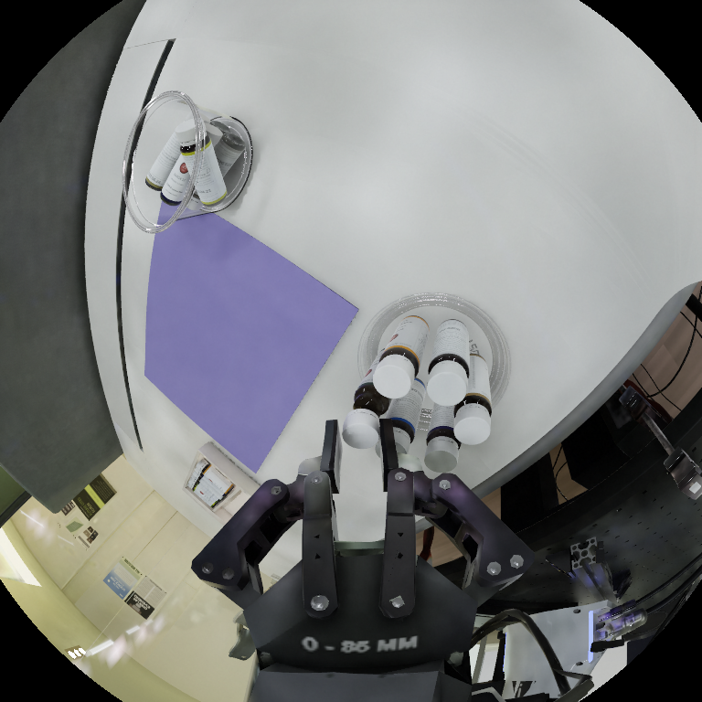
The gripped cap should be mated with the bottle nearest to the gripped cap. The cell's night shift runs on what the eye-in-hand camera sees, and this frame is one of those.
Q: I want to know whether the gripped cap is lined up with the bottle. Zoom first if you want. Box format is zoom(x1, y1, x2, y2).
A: zoom(300, 370, 400, 470)
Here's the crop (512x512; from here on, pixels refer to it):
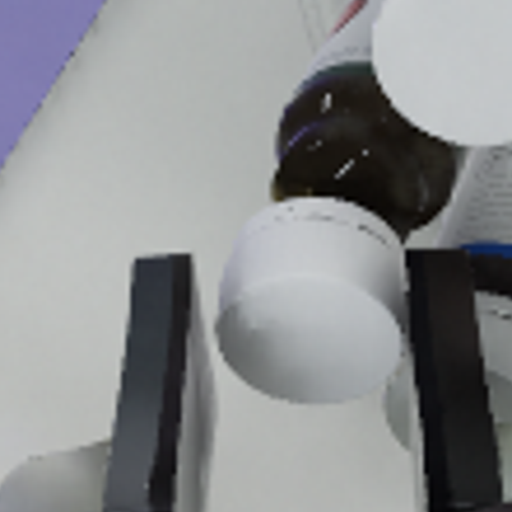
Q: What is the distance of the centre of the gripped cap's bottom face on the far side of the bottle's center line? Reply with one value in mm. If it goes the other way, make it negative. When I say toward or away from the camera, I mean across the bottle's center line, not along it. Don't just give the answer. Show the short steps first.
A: Leading end at [318, 262], bottle at [341, 205]
Gap along the axis ≈ 8.3 mm
Pushed straight on, it lands at [340, 220]
Its miss has a component of 13.6 px farther from the camera
Scale that way ≈ 6.09 px/mm
Offset = 13.6 / 6.09 = 2.2 mm
Answer: 2.2
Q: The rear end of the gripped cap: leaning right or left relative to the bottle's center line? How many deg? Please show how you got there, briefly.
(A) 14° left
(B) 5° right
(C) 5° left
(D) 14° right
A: Leading end at [318, 262]
10 mm back along its center line: [311, 322]
If it were straight, that would be at [291, 317]
The difference has a component of 21.3 px right
At about 8.82 px/mm, that's 21.3 / 8.82 = 2.4 mm
Its rear end leans asin(2.4 / 10) = 14° that way, so its leading end points left
Answer: D
